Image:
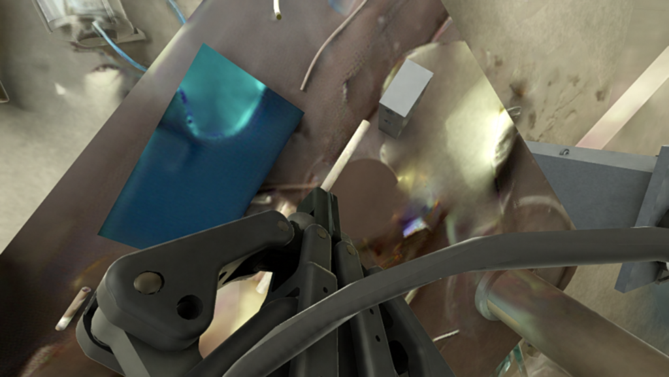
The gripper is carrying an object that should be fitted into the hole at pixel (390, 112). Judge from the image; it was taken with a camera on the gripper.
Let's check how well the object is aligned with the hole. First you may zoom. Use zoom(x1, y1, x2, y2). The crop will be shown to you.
zoom(320, 60, 440, 180)
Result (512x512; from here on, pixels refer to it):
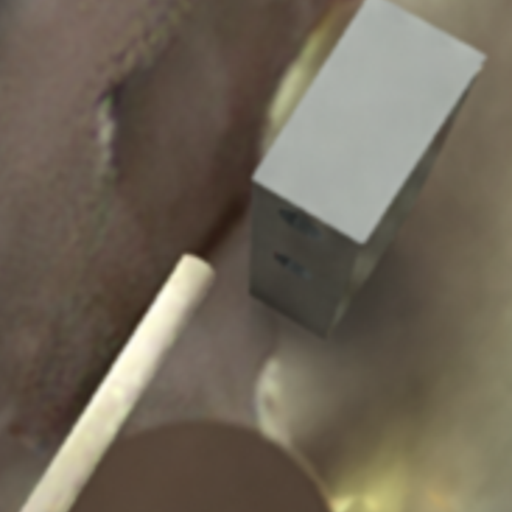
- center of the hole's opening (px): (300, 224)

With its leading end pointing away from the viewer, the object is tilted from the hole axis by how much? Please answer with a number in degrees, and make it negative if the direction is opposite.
9
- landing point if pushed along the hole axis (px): (254, 181)
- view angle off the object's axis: 71°
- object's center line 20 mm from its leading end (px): (125, 384)
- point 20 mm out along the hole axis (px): (225, 340)
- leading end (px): (199, 266)
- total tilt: 9°
